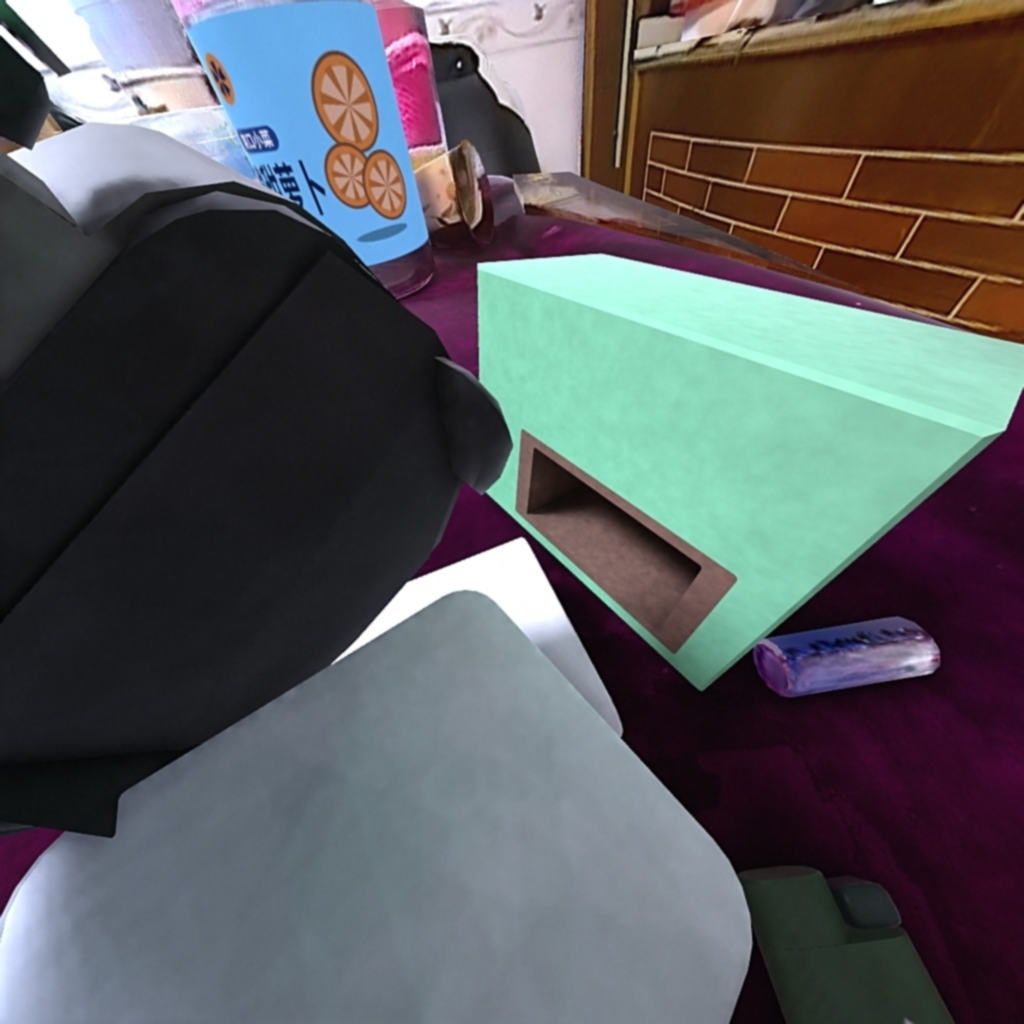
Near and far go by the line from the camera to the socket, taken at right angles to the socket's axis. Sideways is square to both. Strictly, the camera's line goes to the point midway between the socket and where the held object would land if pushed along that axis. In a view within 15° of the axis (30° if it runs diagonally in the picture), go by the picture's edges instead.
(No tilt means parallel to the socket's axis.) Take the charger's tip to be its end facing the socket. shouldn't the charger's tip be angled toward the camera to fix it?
yes
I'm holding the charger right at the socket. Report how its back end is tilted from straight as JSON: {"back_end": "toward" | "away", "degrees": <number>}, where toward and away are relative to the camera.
{"back_end": "toward", "degrees": 4}
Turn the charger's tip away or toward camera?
toward
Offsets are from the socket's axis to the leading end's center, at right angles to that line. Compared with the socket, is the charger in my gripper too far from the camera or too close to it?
It's too close to the camera.
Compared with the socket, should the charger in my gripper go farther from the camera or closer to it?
It should go farther from the camera.
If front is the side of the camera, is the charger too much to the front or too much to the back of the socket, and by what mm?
Too much to the front, 10.3 mm.
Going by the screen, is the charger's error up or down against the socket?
The error is down on the screen.
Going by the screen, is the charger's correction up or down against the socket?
The correction is up on the screen.
